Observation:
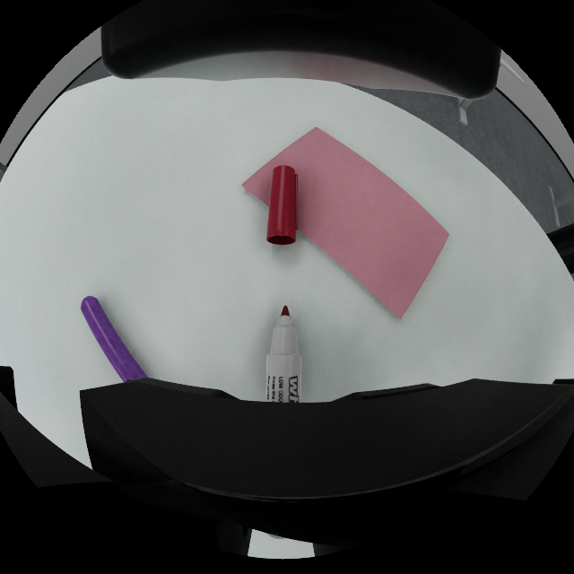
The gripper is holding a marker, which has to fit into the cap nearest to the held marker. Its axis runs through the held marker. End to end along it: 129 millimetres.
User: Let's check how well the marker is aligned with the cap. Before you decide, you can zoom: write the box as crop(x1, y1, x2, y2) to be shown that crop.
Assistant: crop(180, 190, 360, 370)
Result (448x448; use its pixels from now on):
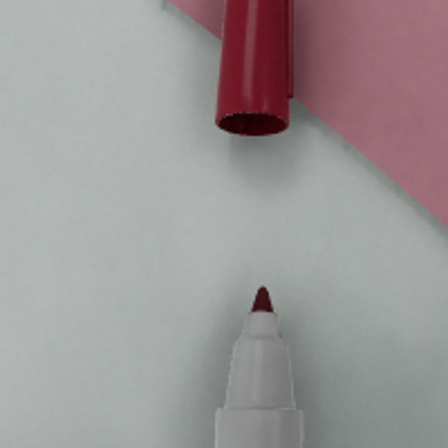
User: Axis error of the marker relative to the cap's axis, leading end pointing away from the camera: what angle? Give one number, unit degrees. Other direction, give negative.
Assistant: 13.3
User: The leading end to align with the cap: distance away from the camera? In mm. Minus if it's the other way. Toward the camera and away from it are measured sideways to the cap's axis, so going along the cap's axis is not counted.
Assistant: -2.0
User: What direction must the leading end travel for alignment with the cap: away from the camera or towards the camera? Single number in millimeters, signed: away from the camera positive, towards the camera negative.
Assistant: -2.0
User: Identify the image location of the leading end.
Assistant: (262, 284)
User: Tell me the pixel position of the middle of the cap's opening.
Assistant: (252, 124)
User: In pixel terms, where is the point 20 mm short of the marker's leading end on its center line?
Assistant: (260, 384)
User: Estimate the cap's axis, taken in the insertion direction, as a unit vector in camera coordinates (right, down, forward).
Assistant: [0.03, -0.99, 0.13]
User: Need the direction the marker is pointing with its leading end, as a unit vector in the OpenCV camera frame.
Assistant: [0.02, -0.93, 0.36]
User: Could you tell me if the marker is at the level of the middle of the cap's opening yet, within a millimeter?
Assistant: no
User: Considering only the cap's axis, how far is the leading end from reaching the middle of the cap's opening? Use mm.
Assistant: 32.8 mm
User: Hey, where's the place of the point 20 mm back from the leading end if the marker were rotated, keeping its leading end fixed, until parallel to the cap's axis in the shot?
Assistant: (260, 384)
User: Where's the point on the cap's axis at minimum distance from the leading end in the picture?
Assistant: (247, 283)
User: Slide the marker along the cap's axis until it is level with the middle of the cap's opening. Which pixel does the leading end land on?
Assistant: (267, 128)
